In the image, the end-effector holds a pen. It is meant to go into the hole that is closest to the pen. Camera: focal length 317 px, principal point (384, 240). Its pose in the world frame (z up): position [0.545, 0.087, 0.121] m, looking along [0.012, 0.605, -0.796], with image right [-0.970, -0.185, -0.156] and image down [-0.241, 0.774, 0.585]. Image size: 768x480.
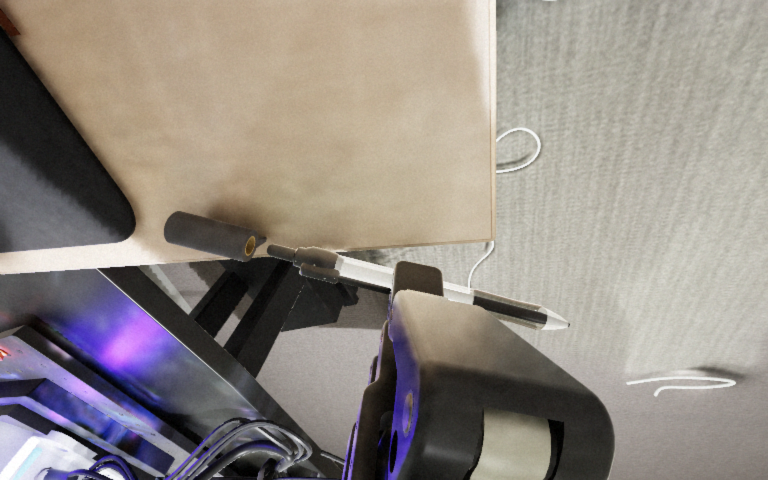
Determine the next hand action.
Move the pen 2.6 mm to the near side. Then push it straight in.
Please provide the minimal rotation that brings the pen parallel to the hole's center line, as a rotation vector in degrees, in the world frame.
[0, 0, 0]
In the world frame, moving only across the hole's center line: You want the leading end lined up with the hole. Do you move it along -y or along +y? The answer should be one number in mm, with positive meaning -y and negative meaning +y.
1.4
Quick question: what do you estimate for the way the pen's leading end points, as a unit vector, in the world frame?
[1.00, 0.00, 0.00]
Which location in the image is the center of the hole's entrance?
(250, 245)
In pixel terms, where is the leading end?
(268, 249)
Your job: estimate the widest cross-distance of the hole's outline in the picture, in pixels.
18 px
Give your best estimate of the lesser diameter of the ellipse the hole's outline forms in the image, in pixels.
7 px
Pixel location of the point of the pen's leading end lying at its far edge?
(270, 249)
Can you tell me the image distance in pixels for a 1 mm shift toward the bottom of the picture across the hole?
2.2
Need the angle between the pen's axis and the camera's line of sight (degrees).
70.6 degrees
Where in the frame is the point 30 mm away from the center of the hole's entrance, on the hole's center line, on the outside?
(313, 261)
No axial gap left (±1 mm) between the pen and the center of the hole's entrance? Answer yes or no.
no
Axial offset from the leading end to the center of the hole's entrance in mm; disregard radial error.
7.5 mm
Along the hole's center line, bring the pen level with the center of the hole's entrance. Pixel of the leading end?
(252, 245)
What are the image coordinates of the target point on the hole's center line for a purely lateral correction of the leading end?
(266, 249)
